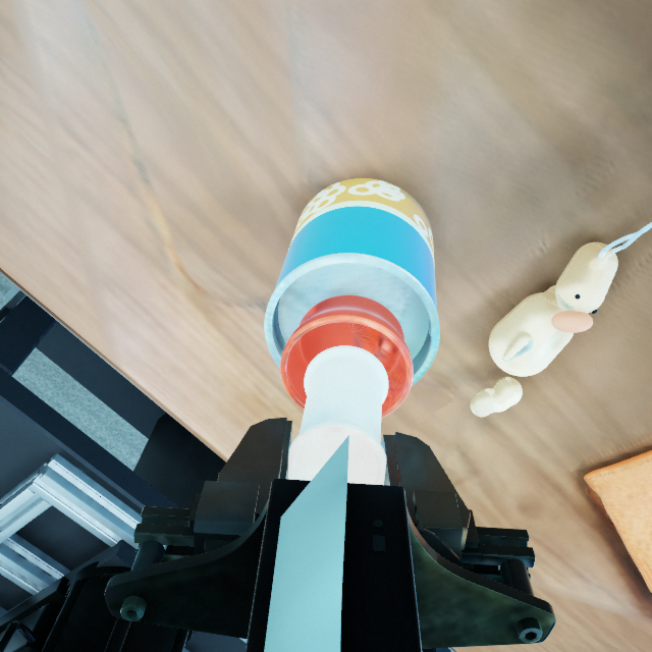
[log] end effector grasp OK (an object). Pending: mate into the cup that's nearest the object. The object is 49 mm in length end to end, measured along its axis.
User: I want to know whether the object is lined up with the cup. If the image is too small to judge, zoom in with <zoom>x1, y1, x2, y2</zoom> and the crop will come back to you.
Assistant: <zoom>230, 260, 470, 500</zoom>
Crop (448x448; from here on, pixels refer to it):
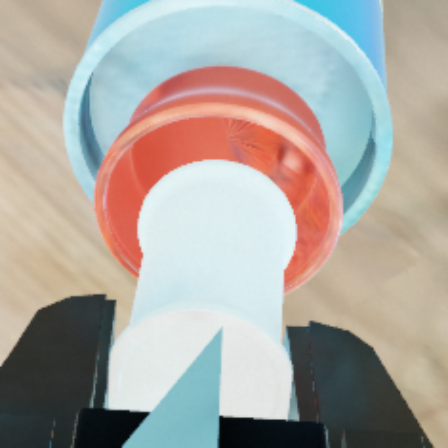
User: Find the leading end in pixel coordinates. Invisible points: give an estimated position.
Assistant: (217, 228)
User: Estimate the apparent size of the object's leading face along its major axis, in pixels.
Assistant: 157
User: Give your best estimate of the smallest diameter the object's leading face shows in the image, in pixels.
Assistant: 134
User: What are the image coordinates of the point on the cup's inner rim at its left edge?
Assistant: (104, 198)
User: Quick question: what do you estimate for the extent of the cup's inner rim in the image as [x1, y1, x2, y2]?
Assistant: [104, 117, 331, 300]
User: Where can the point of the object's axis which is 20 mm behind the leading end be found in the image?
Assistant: (210, 286)
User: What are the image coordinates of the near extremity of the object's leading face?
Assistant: (226, 159)
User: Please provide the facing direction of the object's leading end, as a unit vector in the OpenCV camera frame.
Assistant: [0.08, -0.43, 0.90]
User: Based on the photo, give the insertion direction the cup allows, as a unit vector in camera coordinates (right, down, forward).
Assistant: [0.11, -0.53, 0.84]
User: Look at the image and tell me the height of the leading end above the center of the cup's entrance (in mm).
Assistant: 4.9
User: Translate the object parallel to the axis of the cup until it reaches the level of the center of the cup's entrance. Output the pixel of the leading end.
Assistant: (219, 212)
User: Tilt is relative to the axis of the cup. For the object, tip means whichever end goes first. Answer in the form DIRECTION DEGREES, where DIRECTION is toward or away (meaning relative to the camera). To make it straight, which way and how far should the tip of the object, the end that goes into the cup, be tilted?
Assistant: toward 7
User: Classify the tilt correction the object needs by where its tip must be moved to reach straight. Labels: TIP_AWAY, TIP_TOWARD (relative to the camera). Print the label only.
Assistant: TIP_TOWARD
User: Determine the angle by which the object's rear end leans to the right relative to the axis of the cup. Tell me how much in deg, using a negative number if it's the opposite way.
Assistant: 1
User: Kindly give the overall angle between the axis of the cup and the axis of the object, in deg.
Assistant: 7
